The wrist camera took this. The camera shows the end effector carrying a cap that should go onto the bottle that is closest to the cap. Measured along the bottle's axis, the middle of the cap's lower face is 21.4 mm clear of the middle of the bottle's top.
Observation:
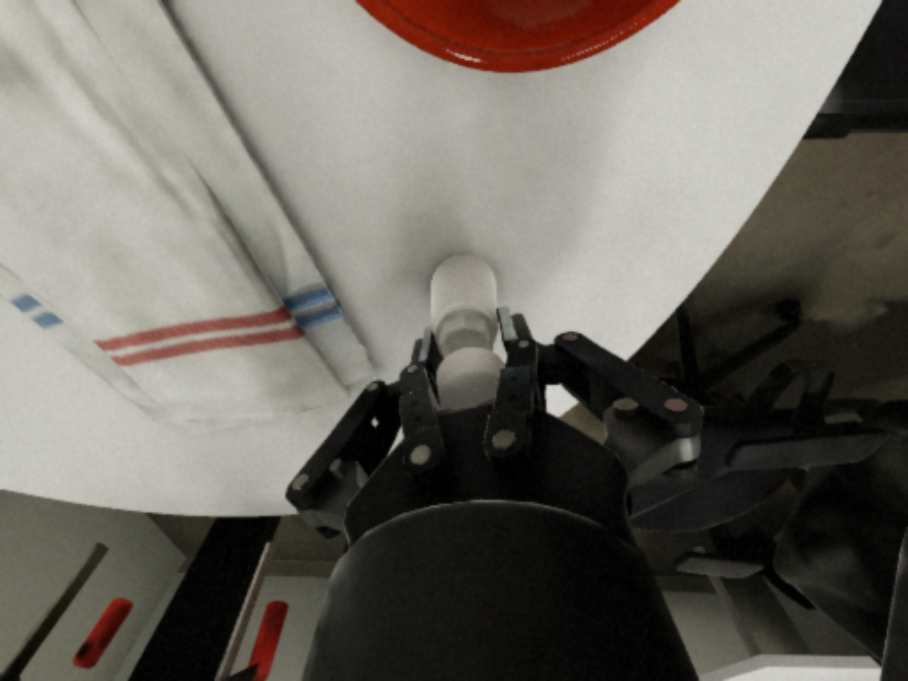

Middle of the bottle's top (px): (466, 348)
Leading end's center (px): (471, 377)
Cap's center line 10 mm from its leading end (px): (472, 393)
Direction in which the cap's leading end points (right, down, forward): [0.00, -0.55, 0.83]
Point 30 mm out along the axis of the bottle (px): (468, 391)
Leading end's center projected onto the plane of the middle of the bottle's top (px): (469, 348)
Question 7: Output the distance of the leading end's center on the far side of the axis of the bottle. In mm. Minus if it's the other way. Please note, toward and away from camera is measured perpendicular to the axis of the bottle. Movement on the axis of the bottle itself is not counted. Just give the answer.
0.4
